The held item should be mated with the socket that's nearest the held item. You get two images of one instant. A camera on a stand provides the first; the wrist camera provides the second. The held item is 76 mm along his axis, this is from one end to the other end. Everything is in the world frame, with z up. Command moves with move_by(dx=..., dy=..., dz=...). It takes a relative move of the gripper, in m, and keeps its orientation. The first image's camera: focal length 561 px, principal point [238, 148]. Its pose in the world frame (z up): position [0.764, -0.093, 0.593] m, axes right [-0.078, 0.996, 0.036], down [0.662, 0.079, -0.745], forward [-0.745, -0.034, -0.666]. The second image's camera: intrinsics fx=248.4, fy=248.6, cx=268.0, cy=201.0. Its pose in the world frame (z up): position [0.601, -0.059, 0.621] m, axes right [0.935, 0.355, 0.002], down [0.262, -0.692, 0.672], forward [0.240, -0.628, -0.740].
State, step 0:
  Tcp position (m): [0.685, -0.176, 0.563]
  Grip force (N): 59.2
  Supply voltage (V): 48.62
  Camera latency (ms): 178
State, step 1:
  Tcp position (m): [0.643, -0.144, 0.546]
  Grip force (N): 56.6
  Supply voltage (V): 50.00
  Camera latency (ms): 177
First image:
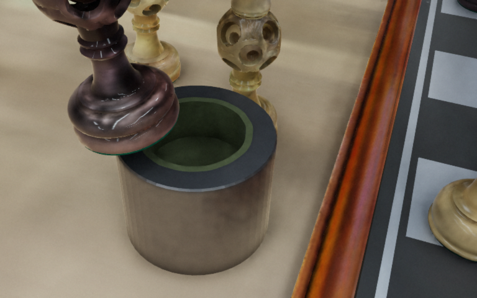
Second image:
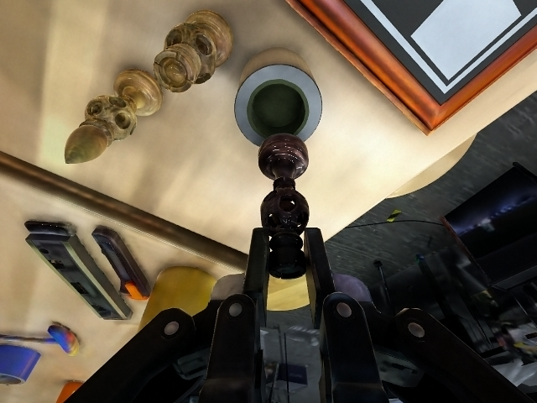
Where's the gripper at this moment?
[0.643, -0.144, 0.546]

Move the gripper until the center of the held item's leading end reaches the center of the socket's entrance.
move_by(dx=-0.010, dy=0.018, dz=-0.011)

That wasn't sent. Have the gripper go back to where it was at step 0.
move_by(dx=0.042, dy=-0.032, dz=0.017)

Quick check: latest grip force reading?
56.6 N
